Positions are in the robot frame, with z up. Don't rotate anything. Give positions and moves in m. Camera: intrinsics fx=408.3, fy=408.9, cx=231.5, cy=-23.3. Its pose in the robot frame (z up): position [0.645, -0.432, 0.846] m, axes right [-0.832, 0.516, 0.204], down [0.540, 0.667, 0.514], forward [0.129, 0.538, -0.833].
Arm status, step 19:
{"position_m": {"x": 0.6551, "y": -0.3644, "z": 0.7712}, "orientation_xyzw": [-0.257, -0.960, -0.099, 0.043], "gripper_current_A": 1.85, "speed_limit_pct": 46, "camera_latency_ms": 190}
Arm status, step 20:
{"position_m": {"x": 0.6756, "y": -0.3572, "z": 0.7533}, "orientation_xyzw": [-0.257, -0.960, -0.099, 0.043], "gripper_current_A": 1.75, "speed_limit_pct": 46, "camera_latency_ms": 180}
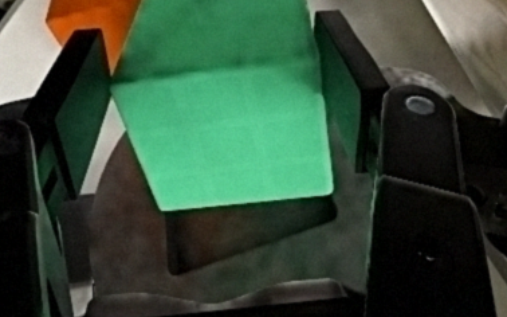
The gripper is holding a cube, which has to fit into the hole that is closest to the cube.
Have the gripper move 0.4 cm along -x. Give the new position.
{"x": 0.6716, "y": -0.3572, "z": 0.7533}

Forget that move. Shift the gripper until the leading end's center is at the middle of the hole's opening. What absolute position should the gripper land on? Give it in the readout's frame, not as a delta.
{"x": 0.6880, "y": -0.3423, "z": 0.7542}
